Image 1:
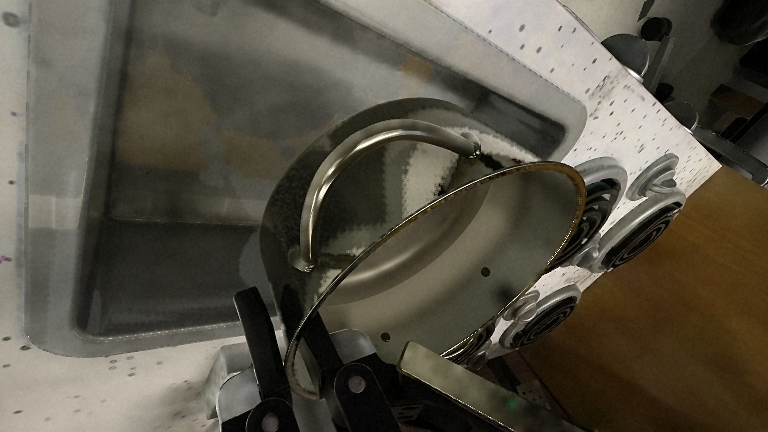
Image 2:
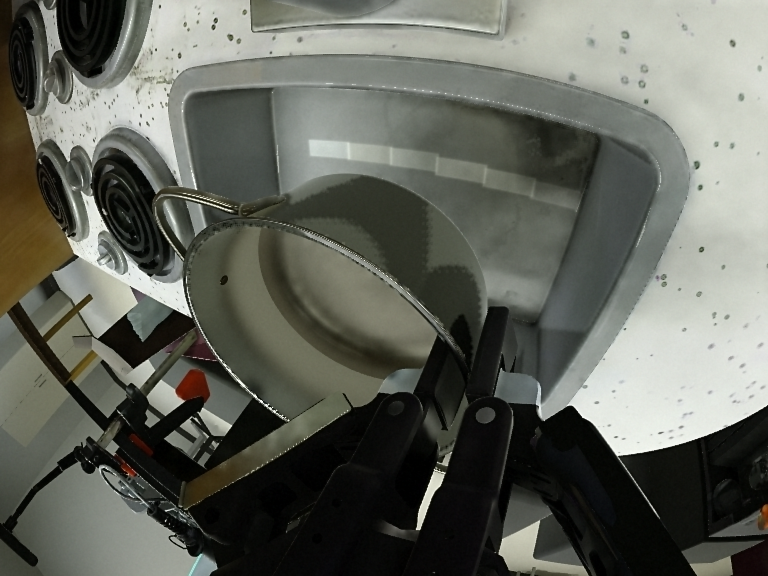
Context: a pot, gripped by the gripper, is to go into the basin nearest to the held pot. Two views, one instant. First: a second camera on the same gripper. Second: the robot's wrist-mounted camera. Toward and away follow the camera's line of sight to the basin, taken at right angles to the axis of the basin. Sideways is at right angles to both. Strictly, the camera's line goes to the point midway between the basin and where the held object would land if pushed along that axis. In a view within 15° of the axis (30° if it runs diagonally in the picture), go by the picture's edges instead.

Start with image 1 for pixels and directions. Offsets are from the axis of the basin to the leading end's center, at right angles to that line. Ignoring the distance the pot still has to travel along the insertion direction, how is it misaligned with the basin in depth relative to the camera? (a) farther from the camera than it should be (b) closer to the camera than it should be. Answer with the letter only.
b

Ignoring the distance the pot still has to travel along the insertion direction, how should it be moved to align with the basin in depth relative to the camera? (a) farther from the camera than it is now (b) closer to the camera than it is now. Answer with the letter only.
a

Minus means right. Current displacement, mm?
-6.1 mm
